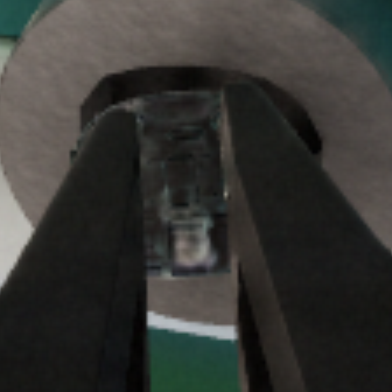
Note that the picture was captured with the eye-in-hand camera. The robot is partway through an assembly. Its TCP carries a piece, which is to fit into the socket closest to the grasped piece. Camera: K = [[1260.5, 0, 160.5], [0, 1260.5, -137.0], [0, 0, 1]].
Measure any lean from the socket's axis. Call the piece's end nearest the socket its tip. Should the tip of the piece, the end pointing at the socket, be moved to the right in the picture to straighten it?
Yes

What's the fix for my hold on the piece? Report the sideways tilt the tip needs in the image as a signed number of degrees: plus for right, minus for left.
11°

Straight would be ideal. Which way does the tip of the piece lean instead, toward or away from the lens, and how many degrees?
Away from the lens, 12°
